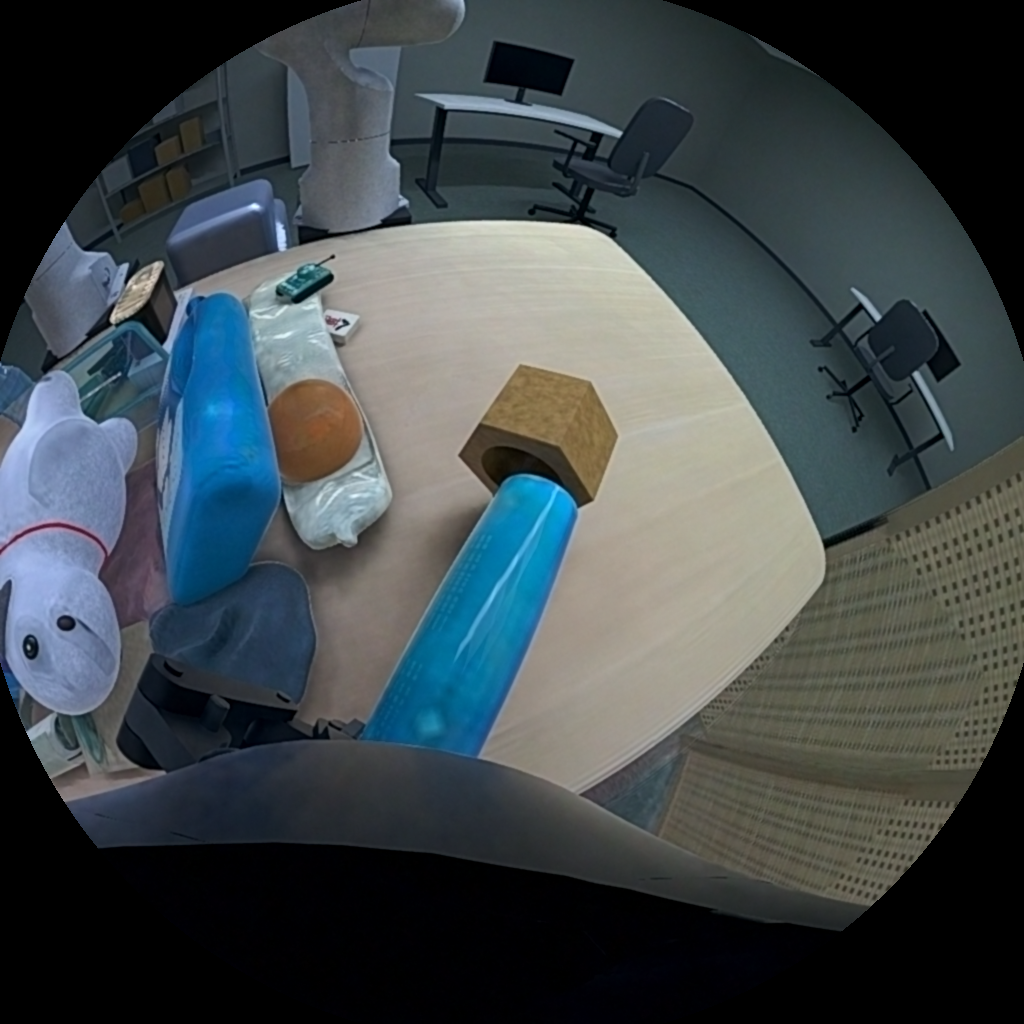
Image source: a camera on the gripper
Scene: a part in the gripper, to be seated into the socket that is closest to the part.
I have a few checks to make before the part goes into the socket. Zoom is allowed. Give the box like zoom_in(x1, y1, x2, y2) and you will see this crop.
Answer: zoom_in(350, 340, 790, 780)
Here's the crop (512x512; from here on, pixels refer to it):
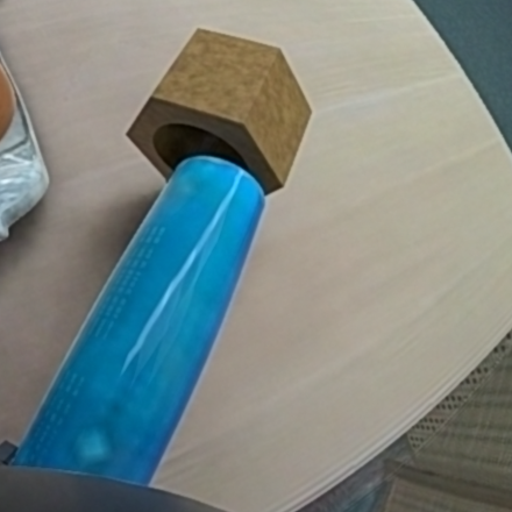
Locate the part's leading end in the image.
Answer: [220, 189]
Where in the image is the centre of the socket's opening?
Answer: [199, 159]
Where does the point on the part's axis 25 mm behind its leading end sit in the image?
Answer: [198, 233]
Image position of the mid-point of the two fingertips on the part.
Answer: [63, 501]
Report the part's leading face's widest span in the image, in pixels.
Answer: 96
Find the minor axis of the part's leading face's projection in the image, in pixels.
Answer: 54
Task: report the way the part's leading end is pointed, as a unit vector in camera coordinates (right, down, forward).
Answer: [0.40, -0.76, 0.52]
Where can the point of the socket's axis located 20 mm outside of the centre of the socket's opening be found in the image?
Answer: [181, 194]
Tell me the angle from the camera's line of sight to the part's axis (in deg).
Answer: 56
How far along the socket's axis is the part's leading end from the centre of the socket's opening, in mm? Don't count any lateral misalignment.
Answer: 9.4 mm
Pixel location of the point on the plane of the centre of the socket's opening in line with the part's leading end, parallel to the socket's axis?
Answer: [228, 172]
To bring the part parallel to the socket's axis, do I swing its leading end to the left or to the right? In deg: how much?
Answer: 0 degrees
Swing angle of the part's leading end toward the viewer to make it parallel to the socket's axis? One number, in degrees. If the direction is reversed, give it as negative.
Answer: +7
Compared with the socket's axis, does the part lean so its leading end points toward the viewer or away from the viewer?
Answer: away
